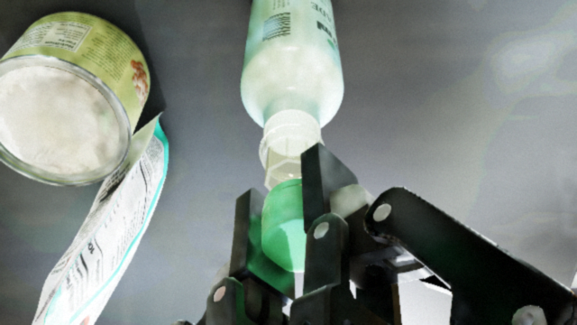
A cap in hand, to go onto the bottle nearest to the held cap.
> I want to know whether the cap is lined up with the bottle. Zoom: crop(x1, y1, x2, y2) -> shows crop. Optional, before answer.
crop(180, 100, 370, 290)
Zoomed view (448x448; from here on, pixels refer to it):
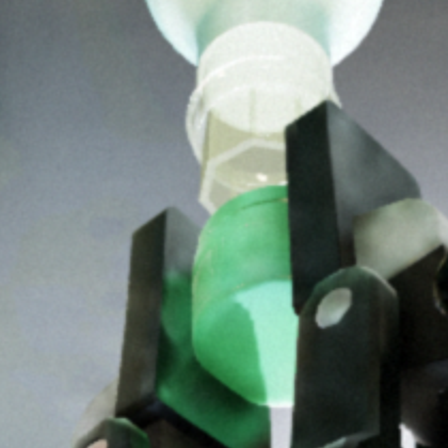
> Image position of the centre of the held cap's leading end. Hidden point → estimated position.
[285, 252]
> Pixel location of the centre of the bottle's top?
[264, 190]
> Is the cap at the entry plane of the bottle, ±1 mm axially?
No
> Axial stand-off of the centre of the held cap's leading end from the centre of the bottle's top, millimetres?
20 mm
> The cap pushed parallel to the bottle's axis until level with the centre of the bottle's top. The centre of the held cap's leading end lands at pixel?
[283, 168]
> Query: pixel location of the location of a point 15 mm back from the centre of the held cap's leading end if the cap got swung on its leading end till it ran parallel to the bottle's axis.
[287, 328]
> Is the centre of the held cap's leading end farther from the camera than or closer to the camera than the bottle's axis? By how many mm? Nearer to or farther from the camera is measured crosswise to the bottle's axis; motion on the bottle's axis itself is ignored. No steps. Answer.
Closer, 4 mm
